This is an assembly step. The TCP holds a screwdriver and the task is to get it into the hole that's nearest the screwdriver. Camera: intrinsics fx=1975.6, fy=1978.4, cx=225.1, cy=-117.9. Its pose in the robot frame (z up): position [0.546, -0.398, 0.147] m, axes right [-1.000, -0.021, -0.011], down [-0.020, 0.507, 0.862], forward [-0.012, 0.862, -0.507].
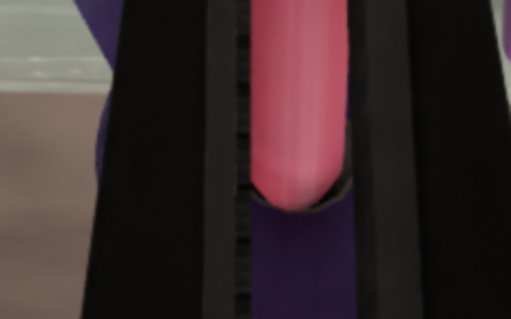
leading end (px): (292, 180)
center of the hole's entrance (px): (295, 153)

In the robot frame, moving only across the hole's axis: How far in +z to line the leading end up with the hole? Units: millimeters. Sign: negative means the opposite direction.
-3.8
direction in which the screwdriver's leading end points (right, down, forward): [-0.01, 0.65, 0.76]

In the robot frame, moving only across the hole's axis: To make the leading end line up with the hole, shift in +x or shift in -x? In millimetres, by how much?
-x, 0.5 mm
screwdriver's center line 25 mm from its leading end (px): (301, 32)

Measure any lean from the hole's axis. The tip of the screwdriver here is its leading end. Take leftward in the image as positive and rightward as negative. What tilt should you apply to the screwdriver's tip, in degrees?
2.2°

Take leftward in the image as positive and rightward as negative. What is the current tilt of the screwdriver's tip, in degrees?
-2.2°

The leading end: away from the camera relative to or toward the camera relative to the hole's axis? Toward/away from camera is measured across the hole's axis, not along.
toward

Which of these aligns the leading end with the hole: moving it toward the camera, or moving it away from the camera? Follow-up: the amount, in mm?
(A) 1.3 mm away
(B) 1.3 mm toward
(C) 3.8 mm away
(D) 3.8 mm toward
C
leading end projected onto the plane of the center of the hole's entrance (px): (291, 188)

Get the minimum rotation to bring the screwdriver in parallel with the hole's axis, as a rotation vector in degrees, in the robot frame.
[-10, 0, -1]

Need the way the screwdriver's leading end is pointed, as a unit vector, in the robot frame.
[-0.02, 0.98, 0.18]

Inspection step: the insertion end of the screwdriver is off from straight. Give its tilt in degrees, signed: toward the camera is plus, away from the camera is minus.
9.9°

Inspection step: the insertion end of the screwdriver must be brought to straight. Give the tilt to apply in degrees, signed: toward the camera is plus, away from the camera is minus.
-9.9°

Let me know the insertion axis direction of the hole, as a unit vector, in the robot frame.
[0.00, 1.00, 0.00]
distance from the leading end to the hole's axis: 3.8 mm
